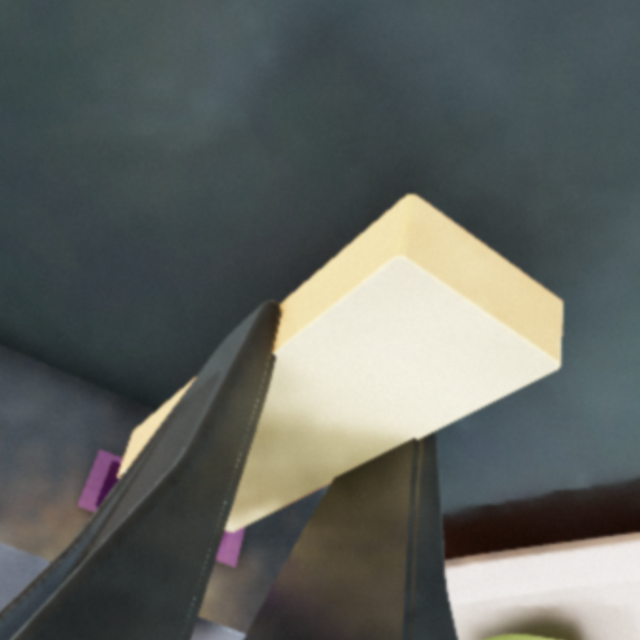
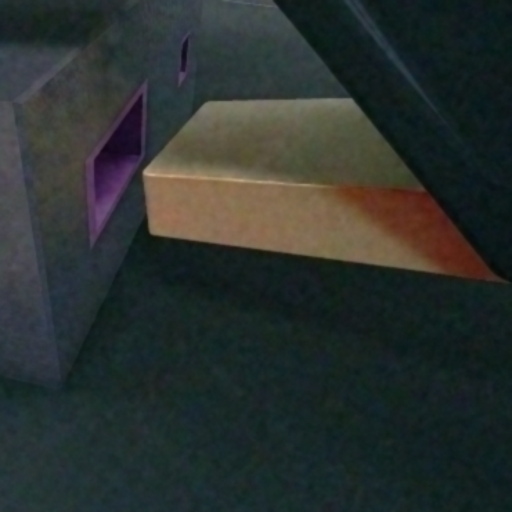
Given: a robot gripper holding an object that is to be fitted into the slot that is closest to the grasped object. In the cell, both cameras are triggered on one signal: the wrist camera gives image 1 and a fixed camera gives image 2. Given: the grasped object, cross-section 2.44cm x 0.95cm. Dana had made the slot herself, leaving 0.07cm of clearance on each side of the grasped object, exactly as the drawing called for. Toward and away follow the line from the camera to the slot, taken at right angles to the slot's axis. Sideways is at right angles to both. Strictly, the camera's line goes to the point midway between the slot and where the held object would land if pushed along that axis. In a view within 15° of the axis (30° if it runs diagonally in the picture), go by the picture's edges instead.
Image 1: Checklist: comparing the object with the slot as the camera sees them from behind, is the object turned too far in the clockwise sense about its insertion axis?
No
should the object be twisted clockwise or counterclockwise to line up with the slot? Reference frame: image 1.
clockwise
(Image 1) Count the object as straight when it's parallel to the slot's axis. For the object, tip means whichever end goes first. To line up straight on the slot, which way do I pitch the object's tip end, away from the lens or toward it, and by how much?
Toward the lens, 5°
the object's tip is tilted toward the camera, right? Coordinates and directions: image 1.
no
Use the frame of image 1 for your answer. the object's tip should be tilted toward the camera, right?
yes
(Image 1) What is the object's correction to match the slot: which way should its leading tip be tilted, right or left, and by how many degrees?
Right, 12 degrees
